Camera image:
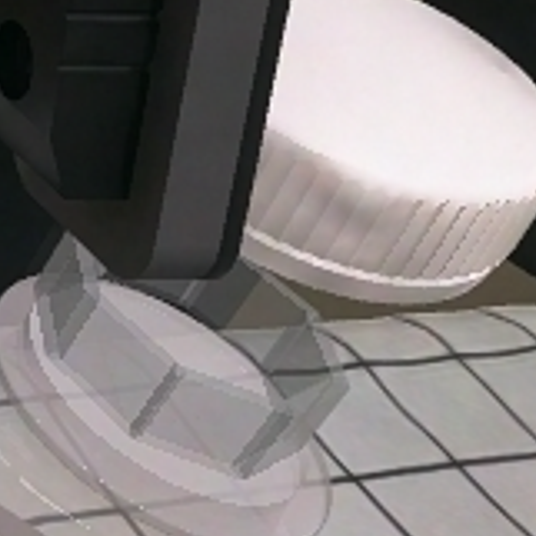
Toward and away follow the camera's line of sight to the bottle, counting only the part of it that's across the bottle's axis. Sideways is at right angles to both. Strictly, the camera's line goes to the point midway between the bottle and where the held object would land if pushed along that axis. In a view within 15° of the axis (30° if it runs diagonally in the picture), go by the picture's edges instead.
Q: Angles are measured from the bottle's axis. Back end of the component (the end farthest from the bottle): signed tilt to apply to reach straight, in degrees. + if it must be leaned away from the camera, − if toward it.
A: 9°

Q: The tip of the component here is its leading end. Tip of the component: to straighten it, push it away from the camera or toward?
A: Toward

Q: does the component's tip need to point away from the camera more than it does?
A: no

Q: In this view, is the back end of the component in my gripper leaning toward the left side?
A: Yes

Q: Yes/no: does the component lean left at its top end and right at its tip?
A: yes
